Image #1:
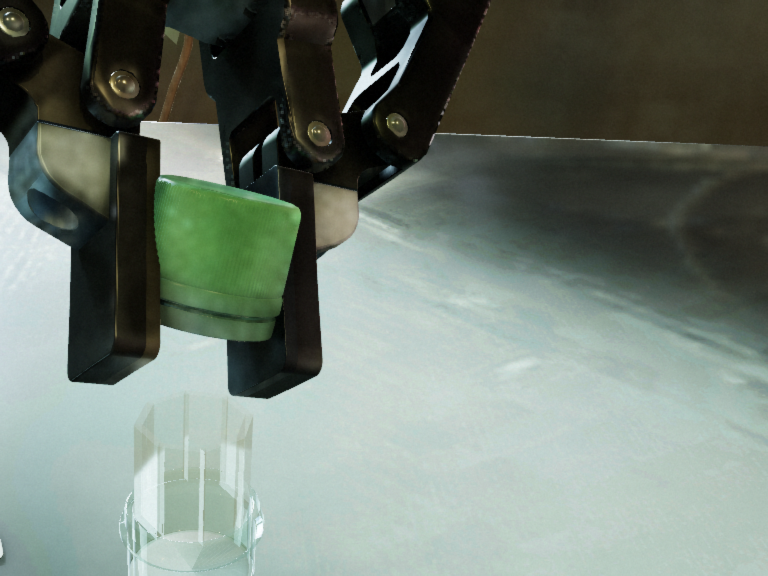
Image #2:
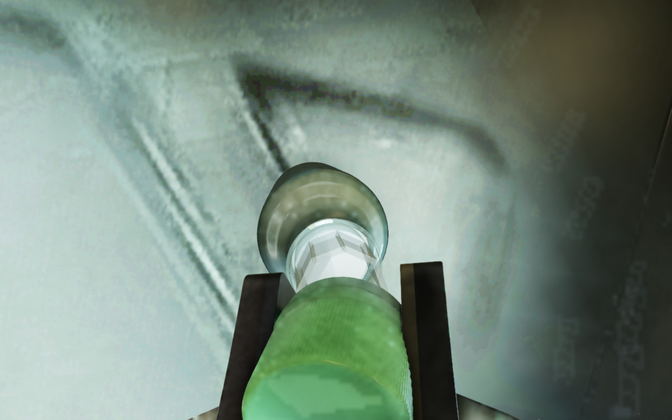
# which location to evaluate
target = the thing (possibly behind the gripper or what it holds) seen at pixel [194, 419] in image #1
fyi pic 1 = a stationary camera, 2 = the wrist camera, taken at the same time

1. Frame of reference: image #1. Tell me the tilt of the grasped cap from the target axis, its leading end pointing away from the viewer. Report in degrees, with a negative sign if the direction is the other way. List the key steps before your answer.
If it were straight, the grasped cap would be seen about 63° from end-on
It's seen about 80° from end-on
Its back end leans 80 - 63 = 17° away from the viewer, so its leading end points toward the viewer
Answer: -17
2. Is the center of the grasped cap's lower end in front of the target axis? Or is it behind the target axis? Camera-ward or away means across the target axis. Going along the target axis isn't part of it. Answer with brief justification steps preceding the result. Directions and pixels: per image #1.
Image #1: leading end at (199,321), target at (194,419)
Image #2: leading end at (346,335), target at (342,291)
Let g be the gap along the axis, d the offset away from image #1's camera, and s the offset to the right in image #1
s ≈ 0.6 mm
In image #1 it looks 16.6 mm out along the axis: 0.85 g + 0.53 d = 16.6
In image #2 it looks 7.7 mm out along the axis: 0.31 g + 0.81 d - 0.5 s = 7.7
Solving: g = 17.6 mm, d = 3.2 mm
Answer: Behind
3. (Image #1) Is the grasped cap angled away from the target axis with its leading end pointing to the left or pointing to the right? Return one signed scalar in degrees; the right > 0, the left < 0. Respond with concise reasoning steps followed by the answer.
Leading end at (199,321)
20 mm back along its center line: (226,206)
If it were straight, that would be at (201,211)
The difference has a component of 25.1 px to the right
At about 6.13 px/mm, that's 25.1 / 6.13 = 4.1 mm
Its back end leans asin(4.1 / 20) = 12° that way, so its leading end points to the left
Answer: -12
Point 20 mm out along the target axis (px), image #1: (196,316)
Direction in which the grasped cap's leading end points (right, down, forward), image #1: [-0.24, 0.96, 0.11]
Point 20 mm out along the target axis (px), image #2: (355,324)
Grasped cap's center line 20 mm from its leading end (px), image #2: (327,415)
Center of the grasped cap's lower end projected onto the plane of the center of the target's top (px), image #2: (337,304)
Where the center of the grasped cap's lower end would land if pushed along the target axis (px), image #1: (198,410)
